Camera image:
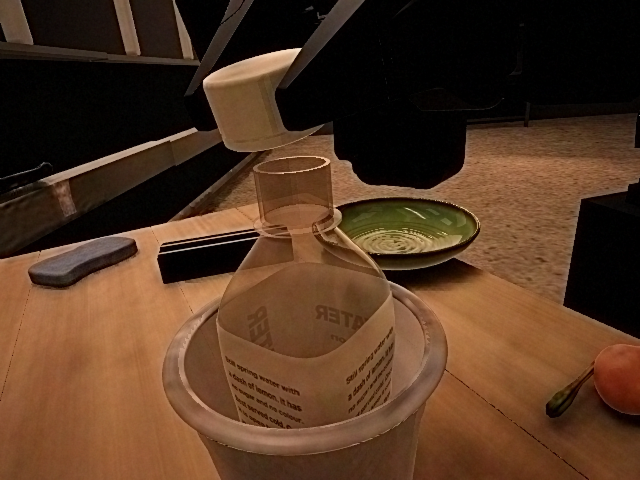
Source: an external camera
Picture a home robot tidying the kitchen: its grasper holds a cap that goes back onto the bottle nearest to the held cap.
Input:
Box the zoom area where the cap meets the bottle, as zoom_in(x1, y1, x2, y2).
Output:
zoom_in(160, 30, 370, 240)
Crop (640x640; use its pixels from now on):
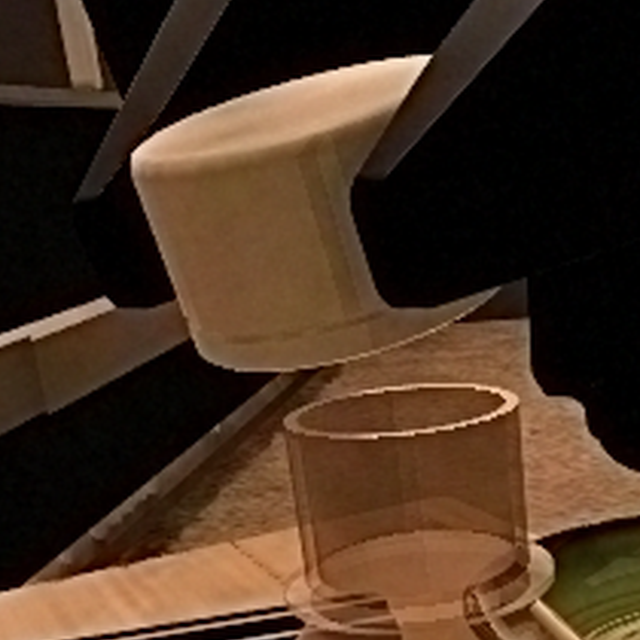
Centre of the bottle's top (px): [401, 408]
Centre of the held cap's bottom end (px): [355, 303]
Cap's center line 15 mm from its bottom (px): [309, 148]
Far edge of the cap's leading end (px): [347, 260]
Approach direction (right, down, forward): [0.08, 0.92, 0.38]
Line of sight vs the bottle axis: 79 degrees
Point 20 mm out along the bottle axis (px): [379, 208]
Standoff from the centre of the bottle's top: 0.011 m
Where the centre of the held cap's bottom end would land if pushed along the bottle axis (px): [368, 417]
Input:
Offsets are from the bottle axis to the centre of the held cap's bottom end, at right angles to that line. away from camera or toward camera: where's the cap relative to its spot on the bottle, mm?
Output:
toward camera, 3 mm
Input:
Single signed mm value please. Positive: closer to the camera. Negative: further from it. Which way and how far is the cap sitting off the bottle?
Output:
3
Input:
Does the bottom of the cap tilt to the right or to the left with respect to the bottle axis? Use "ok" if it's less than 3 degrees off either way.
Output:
Right
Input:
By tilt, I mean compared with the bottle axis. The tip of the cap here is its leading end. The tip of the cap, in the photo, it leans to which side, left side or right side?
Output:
right
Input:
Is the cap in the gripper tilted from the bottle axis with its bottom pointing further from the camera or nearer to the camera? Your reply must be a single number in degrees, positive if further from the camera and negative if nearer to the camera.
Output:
11
